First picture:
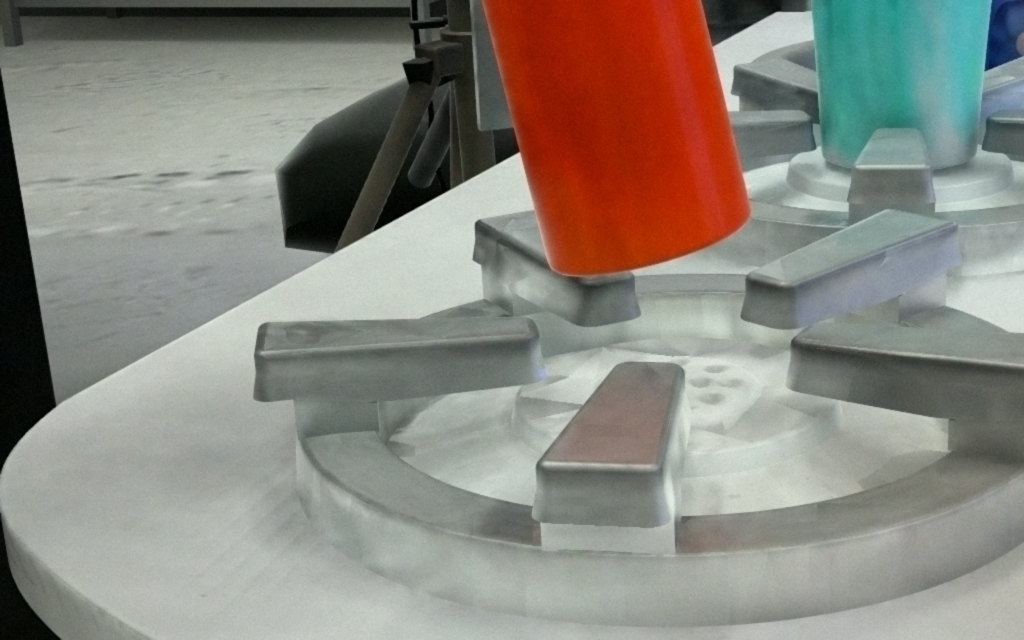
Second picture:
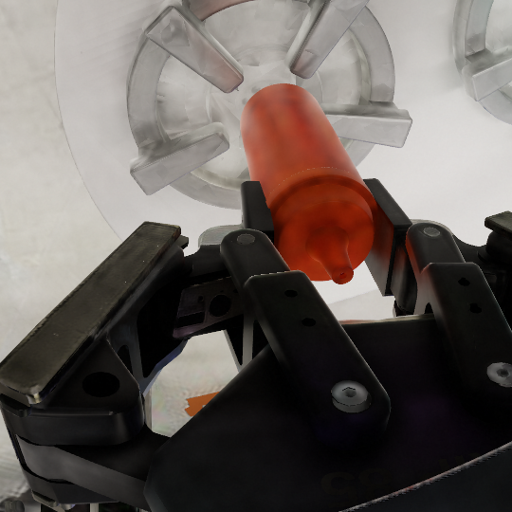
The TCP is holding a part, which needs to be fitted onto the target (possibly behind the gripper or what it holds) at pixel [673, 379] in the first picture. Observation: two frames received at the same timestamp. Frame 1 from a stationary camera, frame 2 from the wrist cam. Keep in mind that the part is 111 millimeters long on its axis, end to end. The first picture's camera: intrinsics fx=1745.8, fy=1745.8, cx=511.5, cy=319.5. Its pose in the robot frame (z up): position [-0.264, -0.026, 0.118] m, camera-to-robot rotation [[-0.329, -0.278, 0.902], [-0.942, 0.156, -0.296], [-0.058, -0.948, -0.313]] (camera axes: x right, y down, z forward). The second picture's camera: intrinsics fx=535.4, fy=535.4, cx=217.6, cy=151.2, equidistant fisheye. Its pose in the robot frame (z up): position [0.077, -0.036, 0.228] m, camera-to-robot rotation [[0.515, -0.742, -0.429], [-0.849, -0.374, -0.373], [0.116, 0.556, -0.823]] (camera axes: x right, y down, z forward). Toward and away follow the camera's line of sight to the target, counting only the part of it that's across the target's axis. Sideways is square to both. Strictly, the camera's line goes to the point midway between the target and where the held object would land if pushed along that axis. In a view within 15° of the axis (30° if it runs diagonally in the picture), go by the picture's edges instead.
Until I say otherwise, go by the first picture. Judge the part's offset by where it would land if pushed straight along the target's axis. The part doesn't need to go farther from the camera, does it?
No, it doesn't.
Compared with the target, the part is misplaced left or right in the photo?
Left
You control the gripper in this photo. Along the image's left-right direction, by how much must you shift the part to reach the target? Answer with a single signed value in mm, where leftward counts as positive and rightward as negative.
-3.2 mm
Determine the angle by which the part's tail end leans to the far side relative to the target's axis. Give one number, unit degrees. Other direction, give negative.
2.8
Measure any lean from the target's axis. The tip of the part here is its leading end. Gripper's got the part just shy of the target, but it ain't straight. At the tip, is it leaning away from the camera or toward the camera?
Toward
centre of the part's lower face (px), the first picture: (650, 243)
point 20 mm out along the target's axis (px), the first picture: (670, 269)
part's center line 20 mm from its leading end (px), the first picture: (621, 131)
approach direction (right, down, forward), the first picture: [0.06, 0.95, 0.31]
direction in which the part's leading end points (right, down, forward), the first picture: [0.27, 0.93, 0.24]
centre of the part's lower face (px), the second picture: (281, 122)
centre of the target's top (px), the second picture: (267, 105)
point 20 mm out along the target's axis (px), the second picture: (276, 127)
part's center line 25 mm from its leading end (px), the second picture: (290, 143)
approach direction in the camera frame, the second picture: [-0.12, -0.56, 0.82]
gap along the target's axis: 23.7 mm
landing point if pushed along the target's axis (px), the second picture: (270, 96)
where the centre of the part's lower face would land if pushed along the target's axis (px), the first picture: (655, 373)
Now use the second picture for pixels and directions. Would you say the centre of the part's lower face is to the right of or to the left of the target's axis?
right
